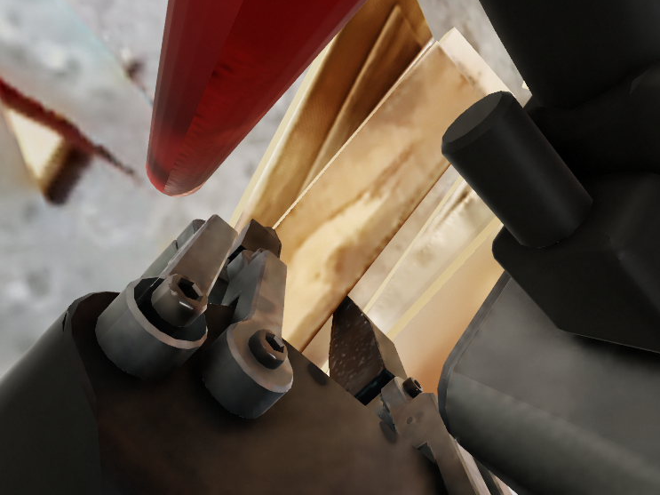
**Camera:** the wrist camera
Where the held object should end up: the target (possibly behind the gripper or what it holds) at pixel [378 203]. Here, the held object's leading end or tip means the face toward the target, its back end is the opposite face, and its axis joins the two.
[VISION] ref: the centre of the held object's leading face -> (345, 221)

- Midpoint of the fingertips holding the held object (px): (305, 267)
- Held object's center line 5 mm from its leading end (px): (349, 220)
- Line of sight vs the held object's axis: 24°
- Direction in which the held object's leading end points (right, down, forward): [-0.39, 0.04, 0.92]
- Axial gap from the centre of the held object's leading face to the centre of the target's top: 11 mm
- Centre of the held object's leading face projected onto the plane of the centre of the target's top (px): (335, 222)
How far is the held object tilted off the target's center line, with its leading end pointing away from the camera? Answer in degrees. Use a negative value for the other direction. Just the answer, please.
-1
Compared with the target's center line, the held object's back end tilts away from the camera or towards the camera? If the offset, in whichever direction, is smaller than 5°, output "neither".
neither
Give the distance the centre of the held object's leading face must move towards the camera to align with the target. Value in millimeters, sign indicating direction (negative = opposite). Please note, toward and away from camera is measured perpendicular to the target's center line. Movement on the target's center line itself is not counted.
-23
